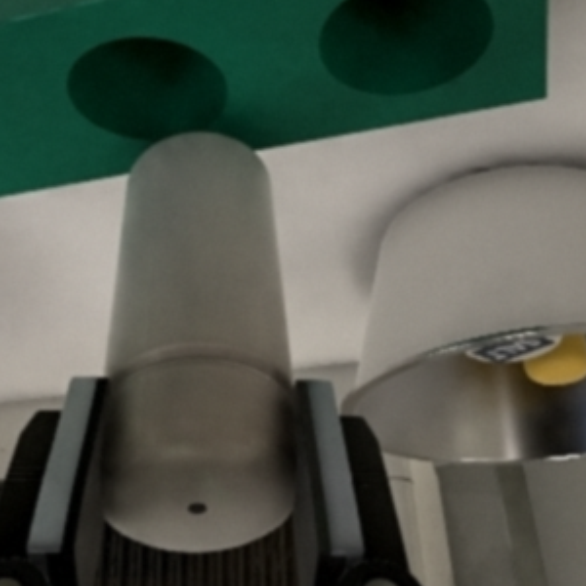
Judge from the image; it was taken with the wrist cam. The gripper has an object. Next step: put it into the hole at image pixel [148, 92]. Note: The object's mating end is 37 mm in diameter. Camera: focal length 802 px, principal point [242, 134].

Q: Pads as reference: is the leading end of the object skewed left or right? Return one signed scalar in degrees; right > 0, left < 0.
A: -1
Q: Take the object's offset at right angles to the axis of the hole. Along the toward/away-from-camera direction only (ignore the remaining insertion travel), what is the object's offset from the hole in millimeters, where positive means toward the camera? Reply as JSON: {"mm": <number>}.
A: {"mm": -20.6}
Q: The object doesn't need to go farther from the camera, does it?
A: No, it doesn't.
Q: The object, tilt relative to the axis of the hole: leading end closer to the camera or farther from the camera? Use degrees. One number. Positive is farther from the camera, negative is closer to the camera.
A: +18
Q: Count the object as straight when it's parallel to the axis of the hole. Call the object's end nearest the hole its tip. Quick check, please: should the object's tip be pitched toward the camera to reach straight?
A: Yes
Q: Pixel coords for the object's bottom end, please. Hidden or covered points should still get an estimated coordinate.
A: [199, 185]
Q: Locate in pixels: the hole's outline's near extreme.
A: [148, 37]
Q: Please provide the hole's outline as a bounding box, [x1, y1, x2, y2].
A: [66, 37, 227, 139]
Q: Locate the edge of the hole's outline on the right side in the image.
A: [228, 97]
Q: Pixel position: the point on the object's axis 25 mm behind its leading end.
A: [199, 253]
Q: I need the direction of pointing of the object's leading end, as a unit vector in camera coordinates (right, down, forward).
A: [-0.04, -0.58, 0.81]
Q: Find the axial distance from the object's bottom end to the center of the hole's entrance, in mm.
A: 12.9
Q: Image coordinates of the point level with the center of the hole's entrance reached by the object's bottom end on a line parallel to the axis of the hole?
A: [200, 144]
